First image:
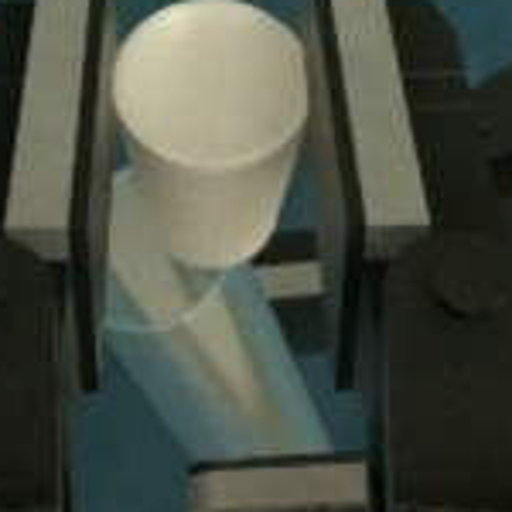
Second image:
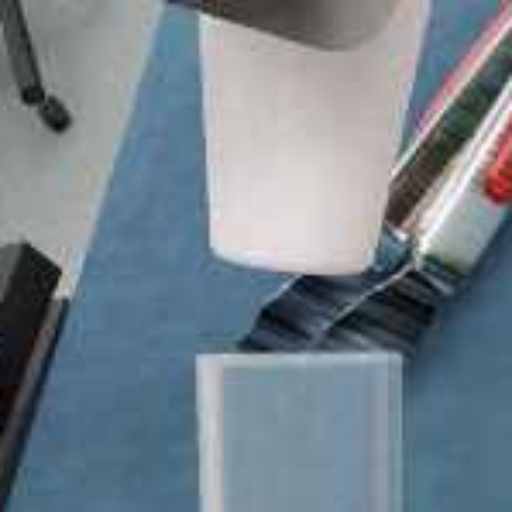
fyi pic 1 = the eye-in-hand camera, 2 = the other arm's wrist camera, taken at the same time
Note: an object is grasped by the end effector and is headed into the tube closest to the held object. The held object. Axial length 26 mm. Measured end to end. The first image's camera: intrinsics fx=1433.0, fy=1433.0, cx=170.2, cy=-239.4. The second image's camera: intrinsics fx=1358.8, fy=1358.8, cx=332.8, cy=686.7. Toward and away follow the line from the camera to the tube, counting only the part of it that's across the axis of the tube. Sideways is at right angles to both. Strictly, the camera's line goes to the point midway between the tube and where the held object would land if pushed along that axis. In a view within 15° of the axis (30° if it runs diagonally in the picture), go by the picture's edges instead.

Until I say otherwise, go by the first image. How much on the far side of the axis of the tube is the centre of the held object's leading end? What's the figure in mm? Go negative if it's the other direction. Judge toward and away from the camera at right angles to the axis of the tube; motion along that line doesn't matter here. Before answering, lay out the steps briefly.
The first image: leading end at (210, 209), tube at (146, 242)
The second image: leading end at (292, 260), tube at (299, 353)
Let g be the gap along the axis, d the offset away from the first image's camera, and s the offset to the right in the first image
s ≈ 8.4 mm
In the first image it looks -0.7 mm out along the axis: 0.43 g + 0.9 d - 0.05 s = -0.7
In the second image it looks 8.4 mm out along the axis: 1.0 g = 8.4
Solving: g = 8.4 mm, d = -4.3 mm
So: -4.3
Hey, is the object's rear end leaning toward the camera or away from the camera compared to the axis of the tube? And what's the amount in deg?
Away, 1°
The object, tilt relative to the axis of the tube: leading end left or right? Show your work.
Leading end at (210, 209)
20 mm back along its center line: (211, 111)
If it were straight, that would be at (175, 132)
The difference has a component of 42.6 px right
At about 9.56 px/mm, that's 42.6 / 9.56 = 4.5 mm
Its rear end leans asin(4.5 / 20) = 13° that way, so its leading end points left
So: Left
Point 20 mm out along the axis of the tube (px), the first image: (106, 172)
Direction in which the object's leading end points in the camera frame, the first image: [0.01, 0.73, 0.68]
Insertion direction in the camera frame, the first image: [0.21, 0.64, 0.74]
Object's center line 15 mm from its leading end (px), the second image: (306, 86)
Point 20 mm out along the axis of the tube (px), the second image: (295, 144)
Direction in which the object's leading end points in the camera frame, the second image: [-0.10, 0.90, 0.42]
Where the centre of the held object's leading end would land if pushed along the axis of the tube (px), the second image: (293, 353)
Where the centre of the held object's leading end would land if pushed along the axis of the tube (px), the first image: (223, 237)
